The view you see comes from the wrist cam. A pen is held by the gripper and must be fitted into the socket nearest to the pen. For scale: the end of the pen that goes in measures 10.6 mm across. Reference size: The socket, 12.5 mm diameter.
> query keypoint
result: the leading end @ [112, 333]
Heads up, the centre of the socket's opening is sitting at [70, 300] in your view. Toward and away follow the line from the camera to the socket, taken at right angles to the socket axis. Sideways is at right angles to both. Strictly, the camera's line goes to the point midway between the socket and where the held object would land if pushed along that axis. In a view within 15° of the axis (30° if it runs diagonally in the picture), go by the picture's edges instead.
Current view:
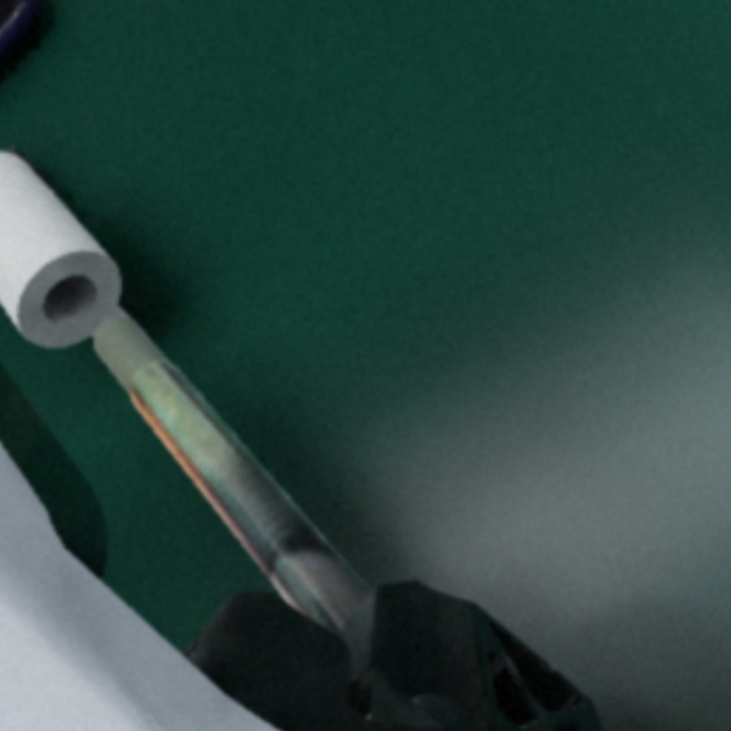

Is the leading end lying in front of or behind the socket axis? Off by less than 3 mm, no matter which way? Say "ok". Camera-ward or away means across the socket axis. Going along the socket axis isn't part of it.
In front

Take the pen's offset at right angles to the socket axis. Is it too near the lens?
Yes

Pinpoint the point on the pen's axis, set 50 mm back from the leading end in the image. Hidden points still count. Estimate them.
[248, 499]

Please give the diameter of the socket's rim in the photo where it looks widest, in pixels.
59 px

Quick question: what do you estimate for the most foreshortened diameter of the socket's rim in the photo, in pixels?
43 px

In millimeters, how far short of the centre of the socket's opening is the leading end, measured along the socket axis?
19.7 mm

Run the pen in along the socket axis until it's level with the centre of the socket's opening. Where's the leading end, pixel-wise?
[71, 281]
